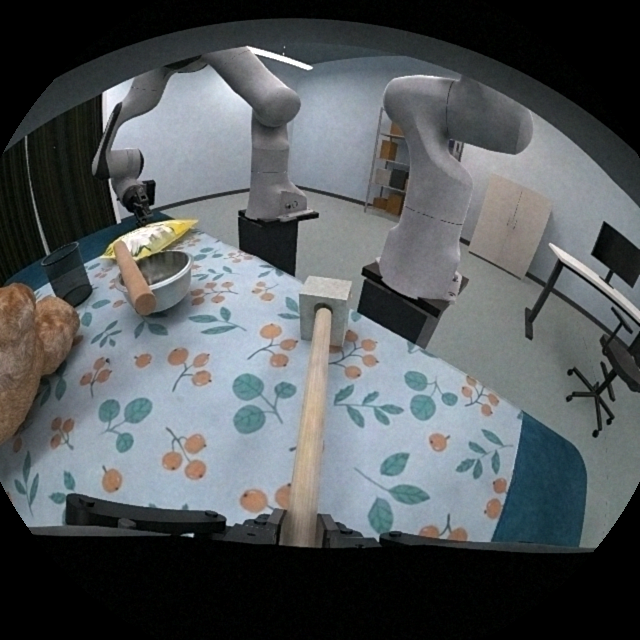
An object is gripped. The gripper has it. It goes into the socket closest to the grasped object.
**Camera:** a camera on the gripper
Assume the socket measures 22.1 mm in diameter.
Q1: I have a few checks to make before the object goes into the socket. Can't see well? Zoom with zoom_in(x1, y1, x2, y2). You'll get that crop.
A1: zoom_in(270, 280, 370, 380)
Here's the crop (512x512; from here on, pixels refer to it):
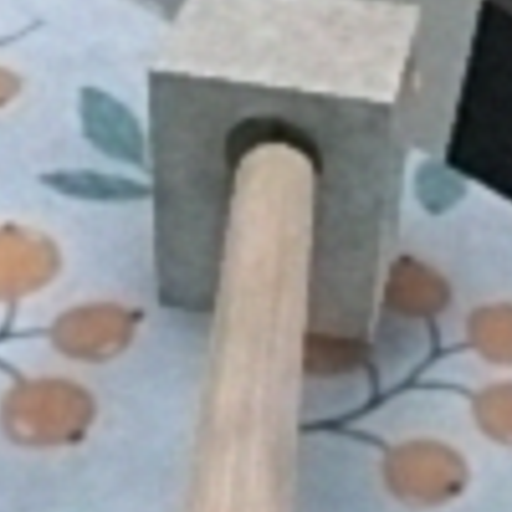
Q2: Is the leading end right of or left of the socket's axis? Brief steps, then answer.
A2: Leading end at [275, 175], socket at [272, 157]
Gap along the axis ≈ 5.6 mm
Pushed straight in, it lands at [281, 161]
Its miss has a component of 9.9 px right
Scale that way ≈ 4.56 px/mm
Offset = 9.9 / 4.56 = 2.2 mm
Answer: Right
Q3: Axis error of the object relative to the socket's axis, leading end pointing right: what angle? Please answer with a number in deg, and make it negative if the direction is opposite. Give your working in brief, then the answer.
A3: Leading end at [275, 175]
50 mm back along its center line: [259, 323]
If it were straight, that would be at [215, 331]
The difference has a component of 38.3 px right
At about 5.41 px/mm, that's 38.3 / 5.41 = 7.1 mm
Its back end leans asin(7.1 / 50) = 8° that way, so its leading end points left
Answer: -8
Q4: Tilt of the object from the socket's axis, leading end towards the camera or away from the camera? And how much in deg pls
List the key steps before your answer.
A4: If it were straight, the object would be seen about 38° from end-on
It's seen about 33° from end-on
Its back end leans 38 - 33 = 5° towards the camera, so its leading end points away from the camera
Answer: Away, 5 deg
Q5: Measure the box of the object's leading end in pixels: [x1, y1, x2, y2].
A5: [236, 142, 314, 208]
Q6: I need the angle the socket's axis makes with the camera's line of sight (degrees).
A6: 37 deg
